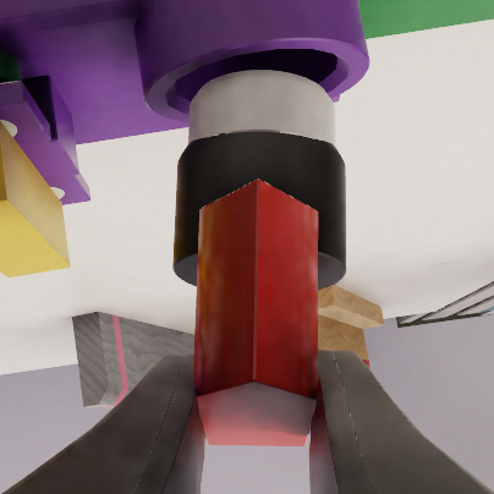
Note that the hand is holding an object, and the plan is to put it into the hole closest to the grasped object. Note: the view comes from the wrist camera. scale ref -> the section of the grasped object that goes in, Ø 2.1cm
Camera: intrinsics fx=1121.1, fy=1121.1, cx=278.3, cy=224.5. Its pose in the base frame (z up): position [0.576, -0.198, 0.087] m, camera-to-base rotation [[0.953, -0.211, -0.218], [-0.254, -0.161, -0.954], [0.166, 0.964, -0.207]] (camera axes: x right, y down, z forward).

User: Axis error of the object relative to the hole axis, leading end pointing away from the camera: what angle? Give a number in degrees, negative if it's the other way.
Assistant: 8

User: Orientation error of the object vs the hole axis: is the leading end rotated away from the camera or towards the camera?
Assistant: away

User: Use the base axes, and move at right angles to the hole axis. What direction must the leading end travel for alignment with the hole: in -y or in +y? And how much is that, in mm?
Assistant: 4.2 mm -y

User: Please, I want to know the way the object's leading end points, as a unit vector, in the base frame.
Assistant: [0.14, -0.17, -0.98]

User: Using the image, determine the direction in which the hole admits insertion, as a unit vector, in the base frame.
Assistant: [0.00, 0.00, -1.00]

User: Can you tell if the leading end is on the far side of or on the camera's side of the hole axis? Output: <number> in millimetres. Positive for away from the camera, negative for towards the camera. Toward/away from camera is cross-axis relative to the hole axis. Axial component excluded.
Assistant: -4.4

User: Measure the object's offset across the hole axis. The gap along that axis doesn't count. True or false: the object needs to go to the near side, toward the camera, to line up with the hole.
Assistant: False

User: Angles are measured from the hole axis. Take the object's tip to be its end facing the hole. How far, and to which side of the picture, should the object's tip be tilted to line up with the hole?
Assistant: 10° to the left
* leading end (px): x=263, y=98
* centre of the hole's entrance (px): x=258, y=85
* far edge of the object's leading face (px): x=266, y=127
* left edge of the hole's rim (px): x=169, y=100
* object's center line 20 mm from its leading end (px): x=260, y=229
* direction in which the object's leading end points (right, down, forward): [0.01, -0.94, 0.33]
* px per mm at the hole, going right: 6.7
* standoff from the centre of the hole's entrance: 3.6 mm
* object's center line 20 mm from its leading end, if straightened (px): x=286, y=232
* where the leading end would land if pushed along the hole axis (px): x=258, y=75
